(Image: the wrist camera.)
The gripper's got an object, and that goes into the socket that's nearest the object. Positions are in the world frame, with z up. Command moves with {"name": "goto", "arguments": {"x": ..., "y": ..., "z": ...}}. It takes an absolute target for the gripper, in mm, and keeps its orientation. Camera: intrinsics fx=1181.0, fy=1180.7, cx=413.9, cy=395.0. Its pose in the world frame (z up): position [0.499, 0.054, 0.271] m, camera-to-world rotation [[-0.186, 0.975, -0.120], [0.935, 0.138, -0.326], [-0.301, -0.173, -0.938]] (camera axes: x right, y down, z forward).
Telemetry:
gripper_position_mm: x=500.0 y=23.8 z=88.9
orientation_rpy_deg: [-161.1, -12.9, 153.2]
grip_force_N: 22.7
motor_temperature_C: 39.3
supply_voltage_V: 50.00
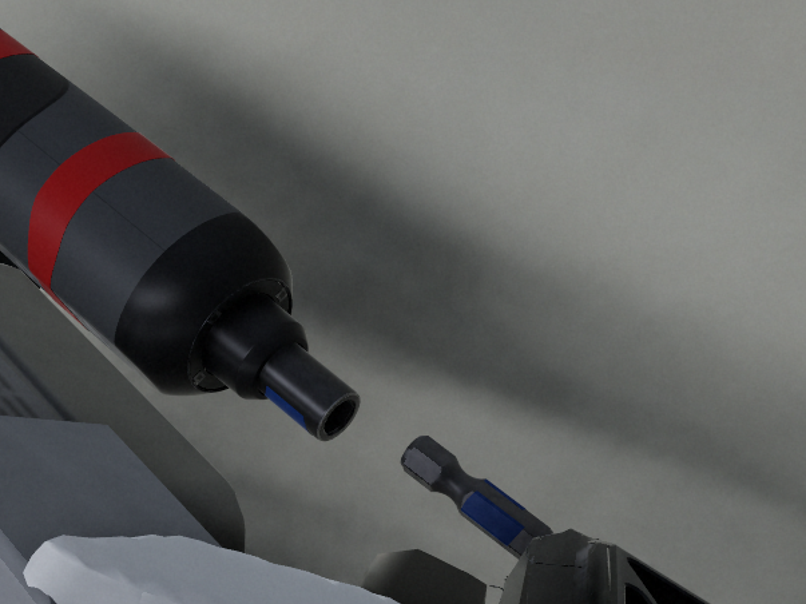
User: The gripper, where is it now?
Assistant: x=500.0 y=23.8 z=88.9
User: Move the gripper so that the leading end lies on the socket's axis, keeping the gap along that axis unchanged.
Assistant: {"name": "goto", "arguments": {"x": 503.3, "y": 22.2, "z": 86.1}}
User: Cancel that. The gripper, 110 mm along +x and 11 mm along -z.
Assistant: {"name": "goto", "arguments": {"x": 610.0, "y": 23.8, "z": 77.9}}
